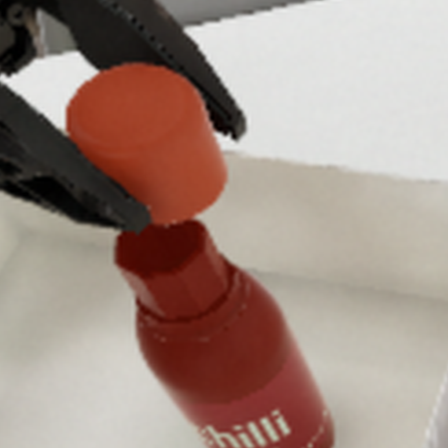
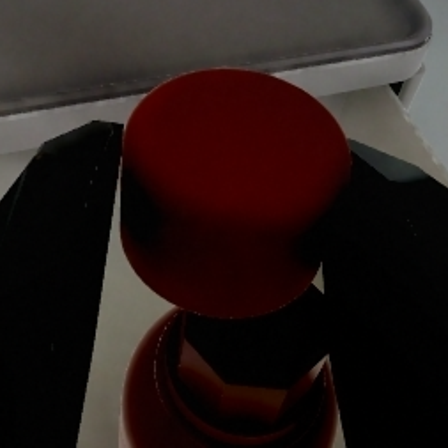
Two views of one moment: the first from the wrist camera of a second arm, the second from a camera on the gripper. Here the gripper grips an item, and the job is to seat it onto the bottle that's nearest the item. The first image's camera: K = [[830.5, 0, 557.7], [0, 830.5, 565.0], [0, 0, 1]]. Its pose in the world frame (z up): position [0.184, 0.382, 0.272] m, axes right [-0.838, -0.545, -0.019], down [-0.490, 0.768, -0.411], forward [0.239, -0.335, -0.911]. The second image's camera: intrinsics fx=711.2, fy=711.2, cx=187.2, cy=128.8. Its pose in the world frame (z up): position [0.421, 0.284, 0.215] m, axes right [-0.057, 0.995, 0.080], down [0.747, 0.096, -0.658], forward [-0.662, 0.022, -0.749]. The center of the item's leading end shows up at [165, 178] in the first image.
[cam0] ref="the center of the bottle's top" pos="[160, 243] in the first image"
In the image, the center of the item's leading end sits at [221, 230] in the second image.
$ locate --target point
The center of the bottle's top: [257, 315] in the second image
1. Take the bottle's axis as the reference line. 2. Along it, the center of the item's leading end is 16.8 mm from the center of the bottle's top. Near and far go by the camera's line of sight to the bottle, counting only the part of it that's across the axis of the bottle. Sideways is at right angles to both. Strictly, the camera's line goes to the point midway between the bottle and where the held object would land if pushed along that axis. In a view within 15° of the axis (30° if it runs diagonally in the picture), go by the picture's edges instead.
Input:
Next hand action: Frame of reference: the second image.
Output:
Swing the item's rear end 5° closer to the camera, pivoting on its bottom. Move the item 8.8 mm right and 2.7 mm closer to the camera. Then guide it straight on.
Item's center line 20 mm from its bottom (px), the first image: [131, 107]
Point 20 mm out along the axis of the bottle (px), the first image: [122, 180]
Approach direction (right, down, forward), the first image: [0.02, 0.41, 0.91]
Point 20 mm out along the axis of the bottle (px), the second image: [279, 250]
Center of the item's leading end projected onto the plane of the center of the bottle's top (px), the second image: [210, 285]
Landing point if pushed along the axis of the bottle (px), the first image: [194, 231]

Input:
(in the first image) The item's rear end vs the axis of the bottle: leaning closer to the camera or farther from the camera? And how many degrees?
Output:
Closer, 4°
